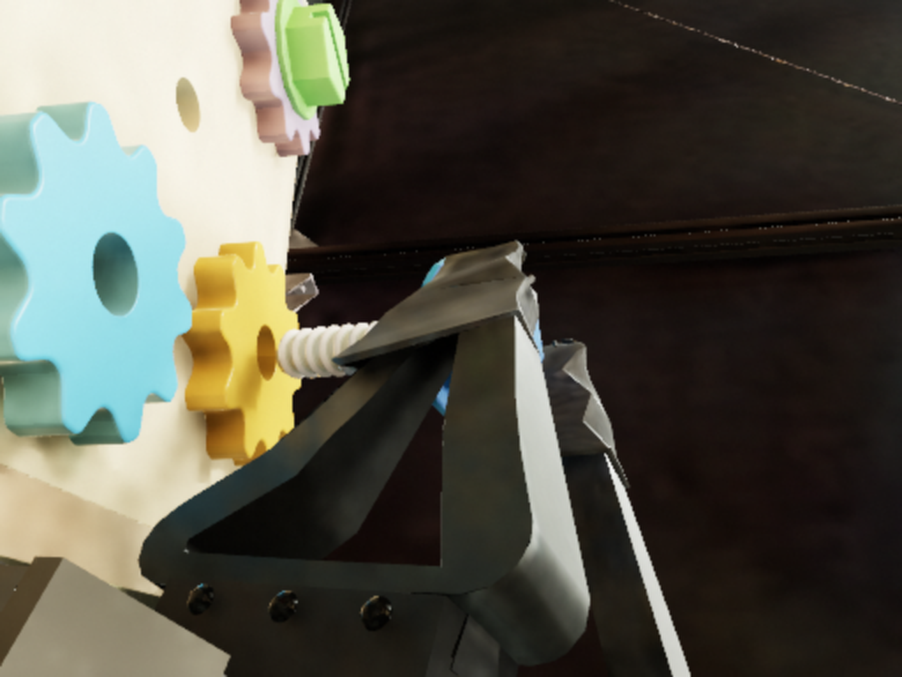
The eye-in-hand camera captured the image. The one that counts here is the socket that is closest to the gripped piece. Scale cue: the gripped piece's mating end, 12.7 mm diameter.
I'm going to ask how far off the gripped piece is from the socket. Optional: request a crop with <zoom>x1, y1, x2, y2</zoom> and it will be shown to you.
<zoom>200, 260, 390, 450</zoom>
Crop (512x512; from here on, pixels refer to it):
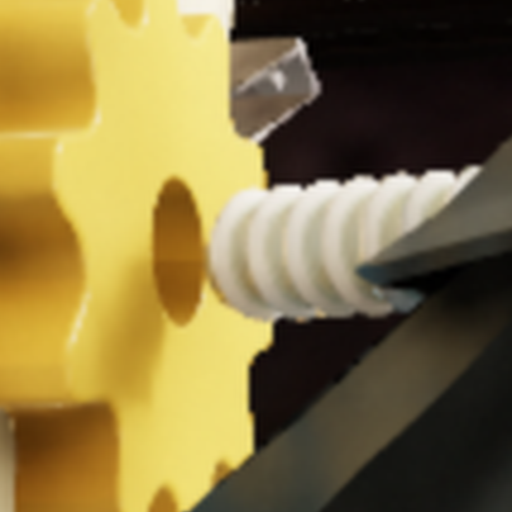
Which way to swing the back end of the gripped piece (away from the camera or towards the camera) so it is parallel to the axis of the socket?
Away
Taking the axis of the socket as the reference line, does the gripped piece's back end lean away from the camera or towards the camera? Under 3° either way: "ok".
Towards
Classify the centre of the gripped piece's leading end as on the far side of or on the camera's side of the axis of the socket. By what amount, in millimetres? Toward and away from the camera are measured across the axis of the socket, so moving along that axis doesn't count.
4.0 mm to the camera's side
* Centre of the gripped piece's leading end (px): (242, 249)
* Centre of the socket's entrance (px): (179, 251)
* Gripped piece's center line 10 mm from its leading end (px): (331, 242)
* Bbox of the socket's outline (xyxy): [151, 177, 206, 326]
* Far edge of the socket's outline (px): (206, 250)
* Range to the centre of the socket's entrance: 19.1 cm
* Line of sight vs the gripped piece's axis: 48°
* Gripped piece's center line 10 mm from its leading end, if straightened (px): (353, 243)
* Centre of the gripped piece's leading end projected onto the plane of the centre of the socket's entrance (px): (163, 254)
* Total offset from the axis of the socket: 4.0 mm
